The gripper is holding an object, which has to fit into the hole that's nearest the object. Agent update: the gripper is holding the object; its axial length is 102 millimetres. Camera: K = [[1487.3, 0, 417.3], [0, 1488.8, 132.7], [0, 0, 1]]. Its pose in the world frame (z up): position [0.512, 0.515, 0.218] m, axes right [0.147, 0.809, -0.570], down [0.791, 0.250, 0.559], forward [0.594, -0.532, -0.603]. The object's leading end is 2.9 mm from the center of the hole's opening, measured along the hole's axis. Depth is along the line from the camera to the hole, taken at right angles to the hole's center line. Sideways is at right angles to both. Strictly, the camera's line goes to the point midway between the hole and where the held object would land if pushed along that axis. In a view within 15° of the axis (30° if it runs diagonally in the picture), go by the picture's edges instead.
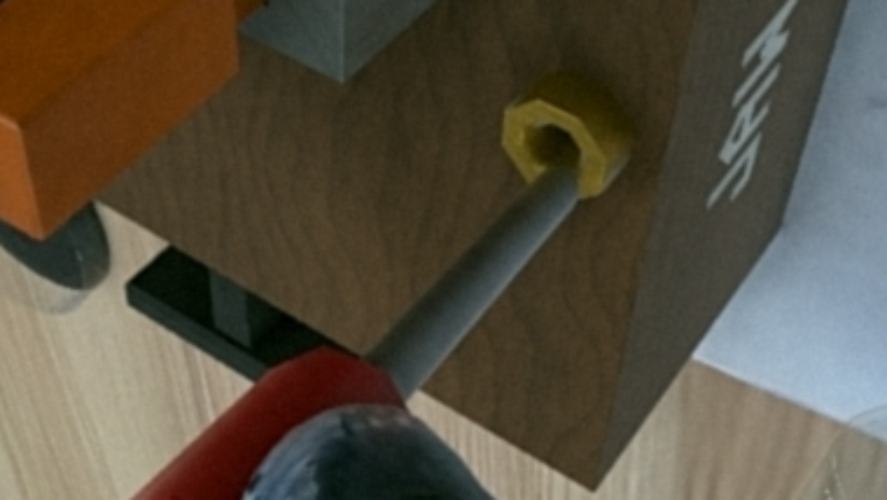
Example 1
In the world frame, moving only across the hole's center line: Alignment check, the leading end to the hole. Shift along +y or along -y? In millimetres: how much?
4.8 mm -y

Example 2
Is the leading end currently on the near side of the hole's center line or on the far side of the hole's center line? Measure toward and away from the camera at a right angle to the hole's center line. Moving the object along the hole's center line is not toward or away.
Near side

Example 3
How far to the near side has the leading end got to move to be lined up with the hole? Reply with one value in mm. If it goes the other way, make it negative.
-2.8

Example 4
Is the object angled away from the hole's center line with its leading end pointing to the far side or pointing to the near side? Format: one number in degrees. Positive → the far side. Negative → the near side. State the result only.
25.9

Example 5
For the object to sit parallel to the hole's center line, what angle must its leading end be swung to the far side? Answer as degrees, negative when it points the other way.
-25.9

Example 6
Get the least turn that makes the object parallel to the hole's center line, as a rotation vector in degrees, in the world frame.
[15, 21, 0]

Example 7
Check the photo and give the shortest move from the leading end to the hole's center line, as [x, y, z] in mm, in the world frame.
[0.1, -4.8, 0.0]

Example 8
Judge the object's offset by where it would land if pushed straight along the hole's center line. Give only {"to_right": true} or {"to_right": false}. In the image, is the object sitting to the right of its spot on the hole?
{"to_right": true}

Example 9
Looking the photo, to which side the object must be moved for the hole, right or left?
Left

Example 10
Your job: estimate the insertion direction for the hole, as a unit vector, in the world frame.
[0.00, 0.00, -1.00]

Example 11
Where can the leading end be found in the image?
(571, 173)

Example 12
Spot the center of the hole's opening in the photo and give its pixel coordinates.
(551, 152)

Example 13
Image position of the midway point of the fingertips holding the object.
(211, 418)

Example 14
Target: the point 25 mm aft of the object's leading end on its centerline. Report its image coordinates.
(513, 237)

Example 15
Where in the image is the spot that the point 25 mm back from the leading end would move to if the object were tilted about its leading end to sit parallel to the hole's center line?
(468, 290)

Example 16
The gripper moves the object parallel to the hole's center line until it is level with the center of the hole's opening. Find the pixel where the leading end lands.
(582, 161)
